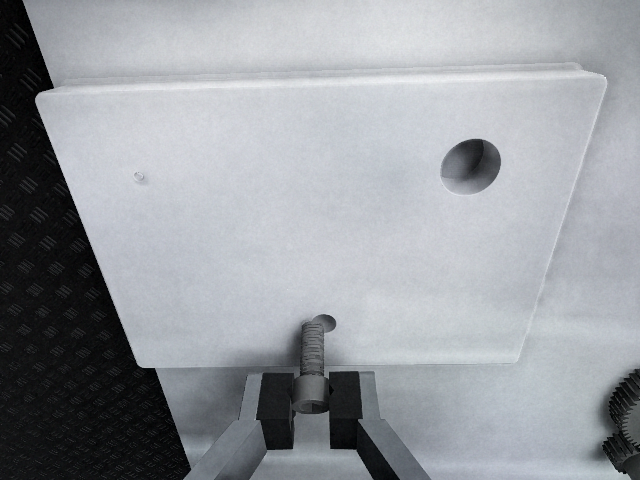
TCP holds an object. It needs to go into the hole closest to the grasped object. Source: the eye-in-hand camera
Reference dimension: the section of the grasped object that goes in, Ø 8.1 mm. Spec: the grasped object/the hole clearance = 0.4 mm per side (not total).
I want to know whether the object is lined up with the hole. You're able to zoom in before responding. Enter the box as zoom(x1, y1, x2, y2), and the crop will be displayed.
zoom(240, 280, 370, 410)
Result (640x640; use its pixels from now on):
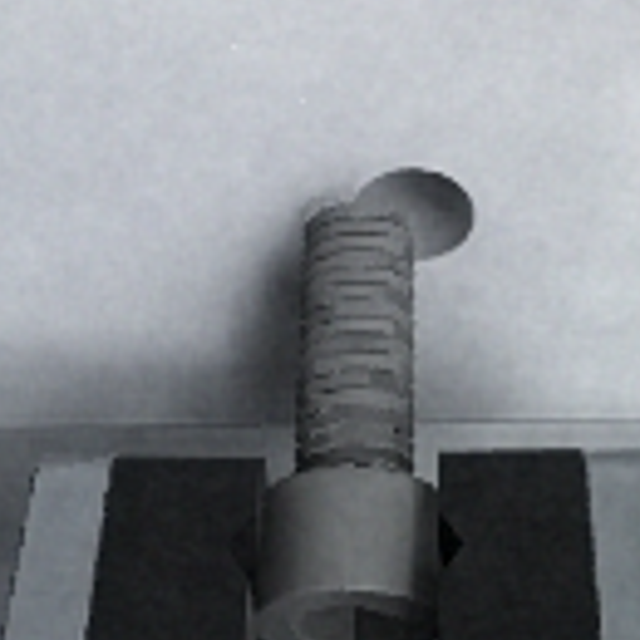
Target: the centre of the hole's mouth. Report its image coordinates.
(412, 217)
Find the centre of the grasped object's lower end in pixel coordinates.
(359, 232)
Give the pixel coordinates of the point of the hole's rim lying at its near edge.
(413, 170)
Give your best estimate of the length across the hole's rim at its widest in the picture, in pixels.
120
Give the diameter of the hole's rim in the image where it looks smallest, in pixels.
91
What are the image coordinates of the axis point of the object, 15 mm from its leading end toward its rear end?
(354, 427)
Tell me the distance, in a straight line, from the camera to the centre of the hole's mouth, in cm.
14.4 cm
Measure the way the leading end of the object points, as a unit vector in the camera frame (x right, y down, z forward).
[0.01, -0.73, 0.68]
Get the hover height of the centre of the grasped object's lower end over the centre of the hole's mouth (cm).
0.19
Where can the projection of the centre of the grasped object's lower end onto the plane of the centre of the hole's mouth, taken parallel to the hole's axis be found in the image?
(360, 213)
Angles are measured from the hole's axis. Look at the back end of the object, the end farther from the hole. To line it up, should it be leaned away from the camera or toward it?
Toward it
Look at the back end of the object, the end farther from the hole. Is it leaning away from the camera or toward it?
Away
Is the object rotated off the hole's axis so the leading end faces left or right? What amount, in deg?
0.7° left
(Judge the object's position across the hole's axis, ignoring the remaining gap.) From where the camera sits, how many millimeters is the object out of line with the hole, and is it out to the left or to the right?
3.9 mm, to the left
